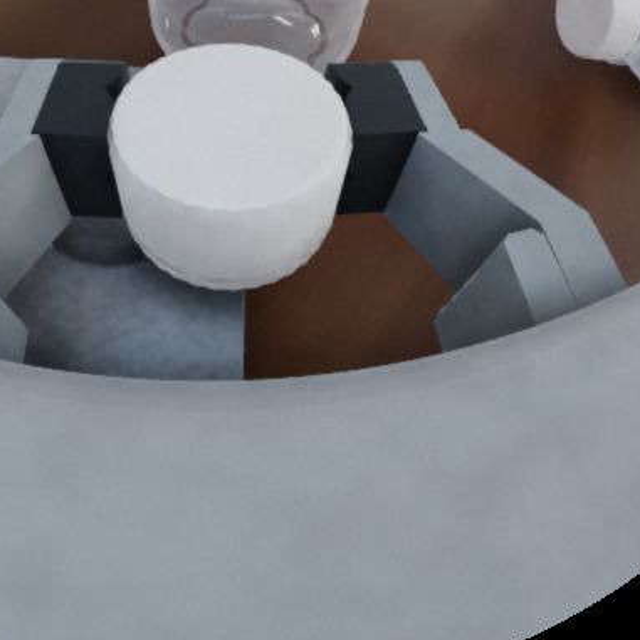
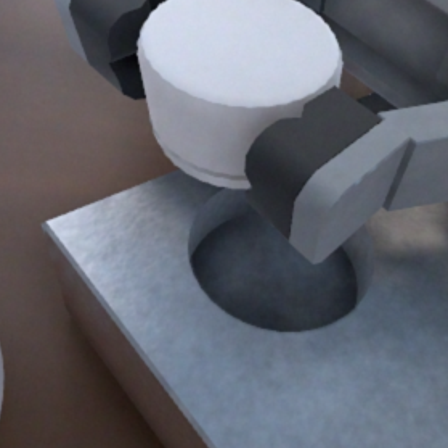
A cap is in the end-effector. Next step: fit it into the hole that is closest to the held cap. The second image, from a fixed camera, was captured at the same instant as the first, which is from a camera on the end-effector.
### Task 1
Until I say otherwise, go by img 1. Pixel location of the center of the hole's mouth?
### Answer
(110, 179)
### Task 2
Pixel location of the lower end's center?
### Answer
(228, 197)
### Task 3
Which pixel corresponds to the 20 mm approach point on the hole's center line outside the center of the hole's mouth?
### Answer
(83, 113)
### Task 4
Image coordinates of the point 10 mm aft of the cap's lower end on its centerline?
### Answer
(229, 154)
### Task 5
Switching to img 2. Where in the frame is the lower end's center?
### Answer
(246, 121)
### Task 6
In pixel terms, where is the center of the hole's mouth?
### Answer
(287, 244)
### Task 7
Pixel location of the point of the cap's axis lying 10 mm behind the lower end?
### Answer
(246, 79)
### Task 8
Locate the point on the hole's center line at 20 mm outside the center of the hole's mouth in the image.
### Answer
(313, 164)
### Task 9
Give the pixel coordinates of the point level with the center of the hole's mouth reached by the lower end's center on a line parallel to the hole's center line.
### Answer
(240, 157)
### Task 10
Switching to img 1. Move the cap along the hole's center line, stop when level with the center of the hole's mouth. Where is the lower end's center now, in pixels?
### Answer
(228, 221)
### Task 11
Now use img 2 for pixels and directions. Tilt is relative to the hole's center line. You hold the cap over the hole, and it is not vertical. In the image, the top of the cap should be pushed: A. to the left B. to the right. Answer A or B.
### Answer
B
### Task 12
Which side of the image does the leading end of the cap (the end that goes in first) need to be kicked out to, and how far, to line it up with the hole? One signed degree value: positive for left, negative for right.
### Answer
6°
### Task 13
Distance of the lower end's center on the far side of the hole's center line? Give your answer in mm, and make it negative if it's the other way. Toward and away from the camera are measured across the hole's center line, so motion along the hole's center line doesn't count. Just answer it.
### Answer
19
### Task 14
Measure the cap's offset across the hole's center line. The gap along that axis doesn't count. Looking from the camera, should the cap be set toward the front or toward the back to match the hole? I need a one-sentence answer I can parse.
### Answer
It should be set toward the front.
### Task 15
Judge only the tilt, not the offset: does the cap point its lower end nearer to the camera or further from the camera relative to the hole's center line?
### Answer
Further
